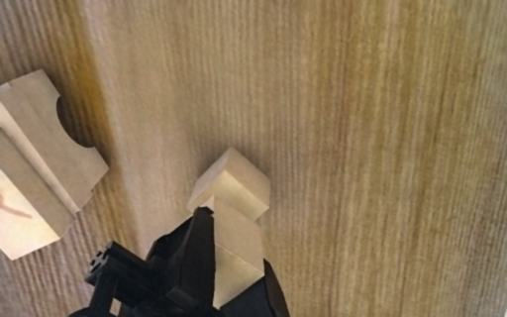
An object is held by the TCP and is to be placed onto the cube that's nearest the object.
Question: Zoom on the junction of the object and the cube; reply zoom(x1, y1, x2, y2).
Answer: zoom(160, 137, 340, 317)
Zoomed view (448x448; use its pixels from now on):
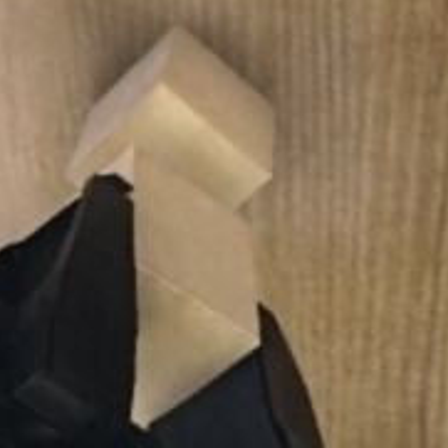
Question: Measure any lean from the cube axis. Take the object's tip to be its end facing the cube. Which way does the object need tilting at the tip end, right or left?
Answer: Right
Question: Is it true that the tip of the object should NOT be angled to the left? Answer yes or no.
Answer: yes
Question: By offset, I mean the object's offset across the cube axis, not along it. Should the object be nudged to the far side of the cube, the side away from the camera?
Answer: No
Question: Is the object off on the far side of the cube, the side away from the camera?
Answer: Yes
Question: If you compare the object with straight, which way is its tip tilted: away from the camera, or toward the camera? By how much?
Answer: Toward the camera, 5.7 degrees
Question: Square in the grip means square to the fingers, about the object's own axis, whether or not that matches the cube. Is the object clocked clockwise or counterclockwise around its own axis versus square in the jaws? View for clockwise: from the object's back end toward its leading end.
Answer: Counterclockwise
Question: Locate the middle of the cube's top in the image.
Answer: (167, 177)
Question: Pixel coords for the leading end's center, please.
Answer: (141, 227)
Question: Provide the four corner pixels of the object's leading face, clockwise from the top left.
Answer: (32, 233), (134, 140), (250, 221), (148, 304)
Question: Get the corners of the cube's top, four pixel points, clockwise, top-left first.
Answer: (61, 178), (160, 82), (274, 177), (173, 264)
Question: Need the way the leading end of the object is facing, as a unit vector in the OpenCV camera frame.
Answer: [-0.06, -0.53, 0.85]
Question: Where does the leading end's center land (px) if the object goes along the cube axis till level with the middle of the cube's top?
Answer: (150, 191)
